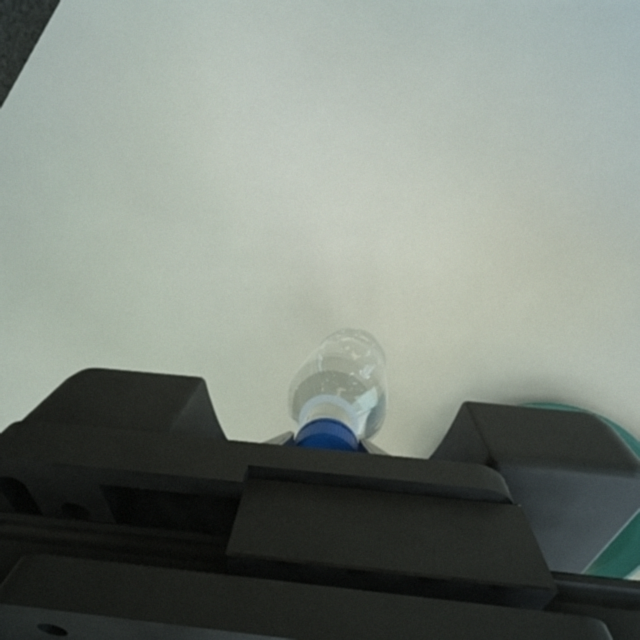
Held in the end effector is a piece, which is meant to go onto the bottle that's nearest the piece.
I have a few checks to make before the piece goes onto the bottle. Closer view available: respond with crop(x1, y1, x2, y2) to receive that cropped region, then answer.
crop(270, 410, 390, 530)
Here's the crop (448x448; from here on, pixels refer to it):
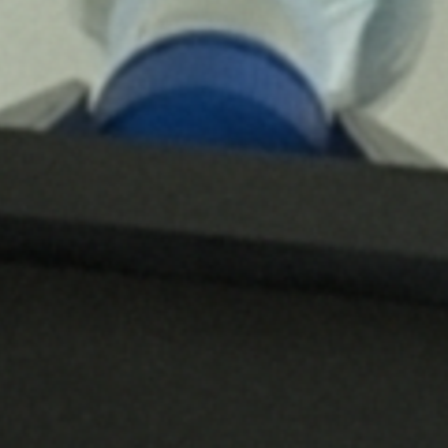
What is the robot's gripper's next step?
Tilt the piece's back end 5 degrees left and 2 degrees away from the camera, pivoting on its leading end. Move the piece 2.9 mm left. Then guide it straight on.
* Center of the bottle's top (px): (202, 95)
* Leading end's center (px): (210, 143)
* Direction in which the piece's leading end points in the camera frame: [0.09, -0.17, 0.98]
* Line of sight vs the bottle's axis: 30 degrees
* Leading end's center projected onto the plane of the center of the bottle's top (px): (224, 101)
